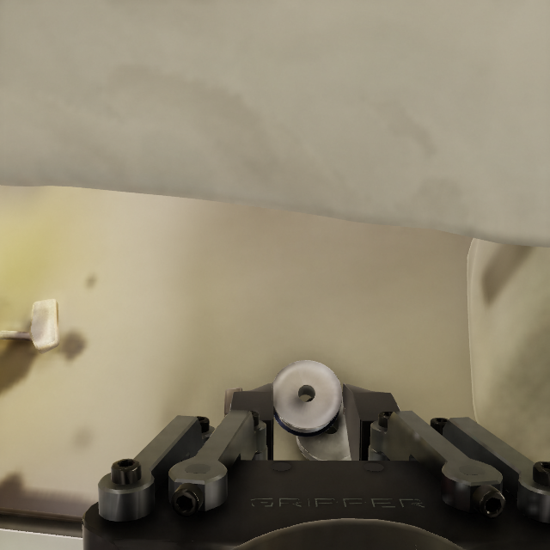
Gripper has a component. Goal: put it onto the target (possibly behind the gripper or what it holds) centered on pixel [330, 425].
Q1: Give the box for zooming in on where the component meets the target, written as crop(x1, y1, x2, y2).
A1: crop(200, 310, 390, 500)
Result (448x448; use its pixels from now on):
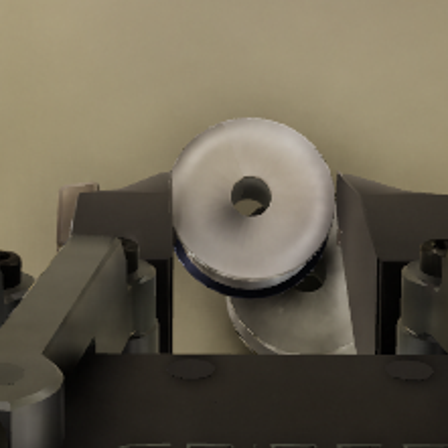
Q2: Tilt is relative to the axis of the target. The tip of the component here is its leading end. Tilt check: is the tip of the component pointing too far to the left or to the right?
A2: left
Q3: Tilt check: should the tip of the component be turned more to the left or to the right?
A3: right
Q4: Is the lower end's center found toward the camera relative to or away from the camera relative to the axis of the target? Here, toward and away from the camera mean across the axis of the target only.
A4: away
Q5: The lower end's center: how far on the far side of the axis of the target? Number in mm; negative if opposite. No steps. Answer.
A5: 8
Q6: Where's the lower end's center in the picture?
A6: [248, 219]
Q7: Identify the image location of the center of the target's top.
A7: [306, 272]
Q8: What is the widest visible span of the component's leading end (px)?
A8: 163 px
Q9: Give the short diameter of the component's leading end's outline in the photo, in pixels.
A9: 155 px
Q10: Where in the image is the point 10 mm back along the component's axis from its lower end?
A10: [251, 197]
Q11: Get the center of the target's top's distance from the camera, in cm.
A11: 23.8 cm
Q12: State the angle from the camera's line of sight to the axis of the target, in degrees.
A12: 18 degrees
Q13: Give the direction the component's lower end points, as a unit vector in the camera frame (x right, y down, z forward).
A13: [0.00, 0.50, 0.86]
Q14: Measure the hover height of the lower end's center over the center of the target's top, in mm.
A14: 2 mm
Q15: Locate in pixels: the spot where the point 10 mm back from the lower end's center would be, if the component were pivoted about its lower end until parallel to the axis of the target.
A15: [247, 196]
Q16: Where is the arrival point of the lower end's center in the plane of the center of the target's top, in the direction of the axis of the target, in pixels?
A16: [248, 222]
